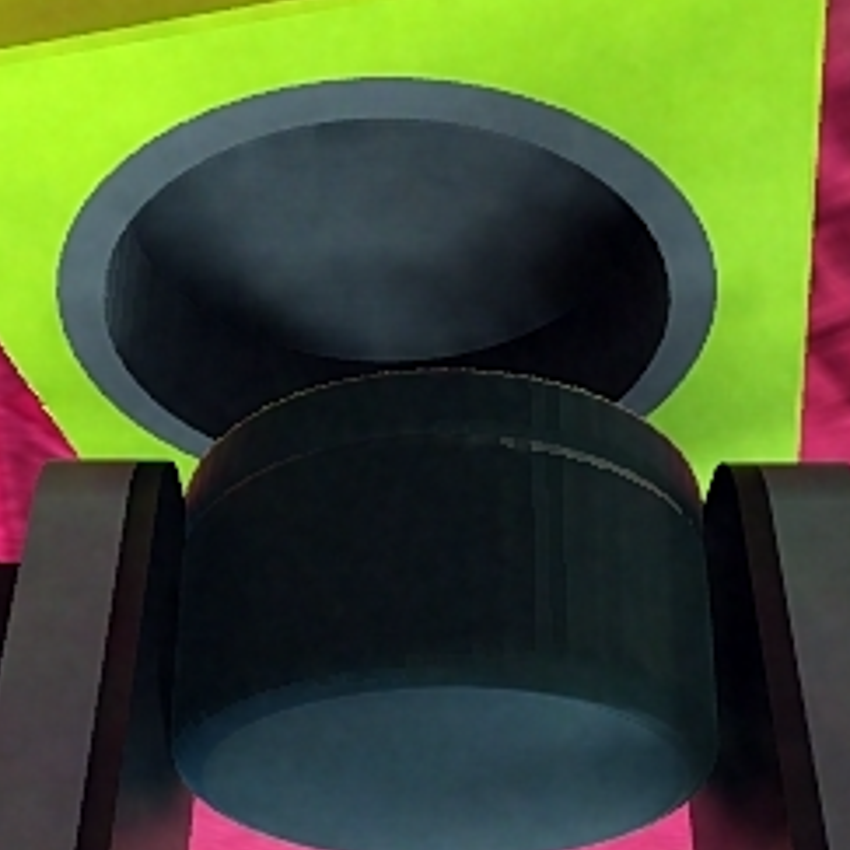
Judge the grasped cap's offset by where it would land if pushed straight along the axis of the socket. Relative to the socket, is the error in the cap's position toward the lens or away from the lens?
Away from the lens
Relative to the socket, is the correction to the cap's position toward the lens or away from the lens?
Toward the lens
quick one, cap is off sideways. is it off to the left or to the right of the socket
to the right
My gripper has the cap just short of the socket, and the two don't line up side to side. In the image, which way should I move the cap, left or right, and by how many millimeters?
Left, 3.3 mm
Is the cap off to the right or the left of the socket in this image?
The right
